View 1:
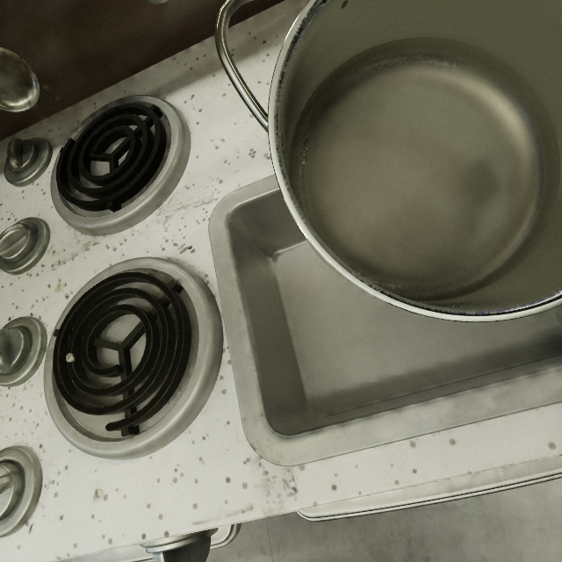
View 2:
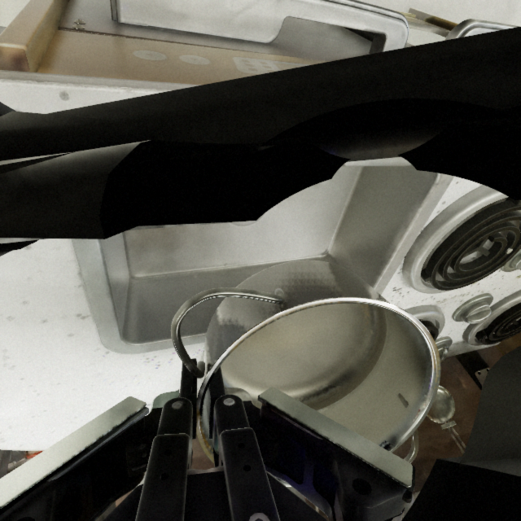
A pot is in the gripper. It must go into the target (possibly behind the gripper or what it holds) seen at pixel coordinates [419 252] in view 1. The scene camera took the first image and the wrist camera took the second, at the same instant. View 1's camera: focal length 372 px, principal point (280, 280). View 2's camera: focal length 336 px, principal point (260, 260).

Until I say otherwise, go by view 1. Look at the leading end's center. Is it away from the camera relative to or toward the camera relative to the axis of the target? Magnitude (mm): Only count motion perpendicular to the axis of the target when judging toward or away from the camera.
away, 15.6 mm

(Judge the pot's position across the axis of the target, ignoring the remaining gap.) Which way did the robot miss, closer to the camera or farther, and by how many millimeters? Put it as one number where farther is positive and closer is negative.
+15.6 mm

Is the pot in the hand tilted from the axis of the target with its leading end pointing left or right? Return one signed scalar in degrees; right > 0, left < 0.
-17

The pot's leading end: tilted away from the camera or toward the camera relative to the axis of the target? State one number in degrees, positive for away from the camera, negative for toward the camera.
15

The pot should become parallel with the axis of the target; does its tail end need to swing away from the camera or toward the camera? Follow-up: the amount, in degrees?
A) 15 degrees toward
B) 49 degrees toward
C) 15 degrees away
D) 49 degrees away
C
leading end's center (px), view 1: (411, 178)
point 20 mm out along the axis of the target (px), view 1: (421, 238)
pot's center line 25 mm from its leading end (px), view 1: (430, 159)
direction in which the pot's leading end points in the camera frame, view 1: [0.03, 0.05, 1.00]
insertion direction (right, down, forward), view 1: [0.30, 0.33, 0.90]
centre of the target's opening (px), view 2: (272, 262)
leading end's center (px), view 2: (292, 334)
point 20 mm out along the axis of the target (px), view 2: (281, 281)
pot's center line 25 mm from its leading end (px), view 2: (302, 359)
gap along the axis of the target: 52.6 mm
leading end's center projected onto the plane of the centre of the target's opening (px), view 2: (268, 277)
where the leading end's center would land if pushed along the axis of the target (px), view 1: (409, 228)
